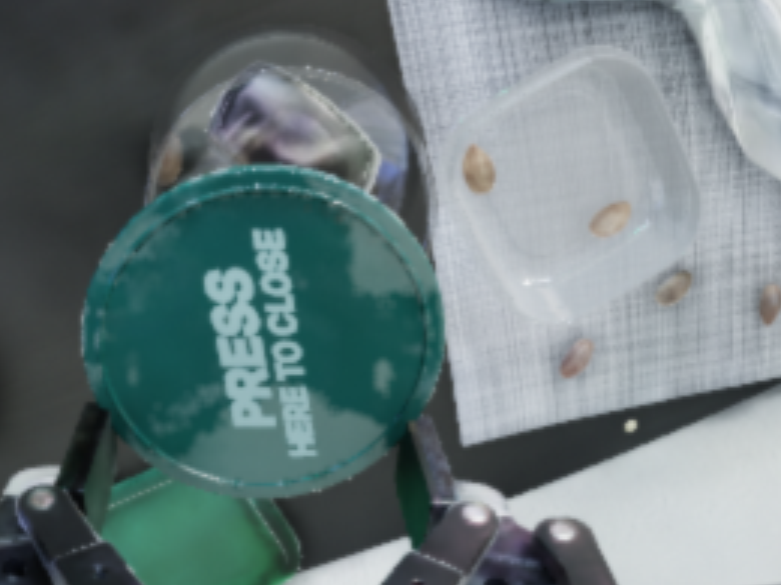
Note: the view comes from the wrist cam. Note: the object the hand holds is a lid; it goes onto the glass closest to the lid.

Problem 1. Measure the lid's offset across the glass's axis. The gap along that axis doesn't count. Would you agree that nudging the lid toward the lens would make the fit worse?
No
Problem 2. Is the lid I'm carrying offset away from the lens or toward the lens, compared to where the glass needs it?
It's offset away from the lens.
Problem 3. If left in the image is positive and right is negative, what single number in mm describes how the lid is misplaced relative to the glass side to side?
+7.4 mm
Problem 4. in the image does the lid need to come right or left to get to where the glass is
right
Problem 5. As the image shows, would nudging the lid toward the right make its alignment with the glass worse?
No
